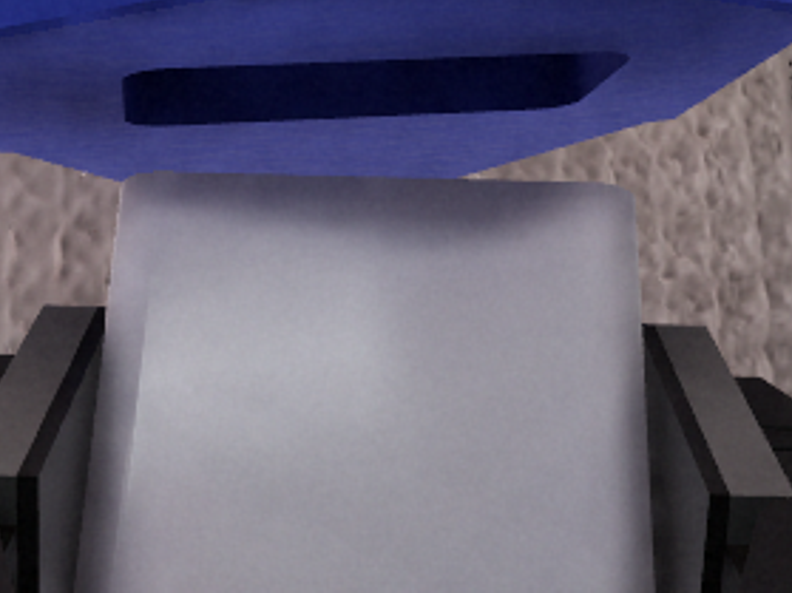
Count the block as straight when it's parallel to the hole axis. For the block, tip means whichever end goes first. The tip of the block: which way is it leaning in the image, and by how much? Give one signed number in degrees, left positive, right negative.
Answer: -6°
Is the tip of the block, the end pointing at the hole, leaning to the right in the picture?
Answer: Yes
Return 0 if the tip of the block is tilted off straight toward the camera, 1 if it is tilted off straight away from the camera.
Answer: 1
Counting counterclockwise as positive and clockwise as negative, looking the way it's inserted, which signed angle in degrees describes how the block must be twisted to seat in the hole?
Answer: -8°
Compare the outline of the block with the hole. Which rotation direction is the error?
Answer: Counterclockwise
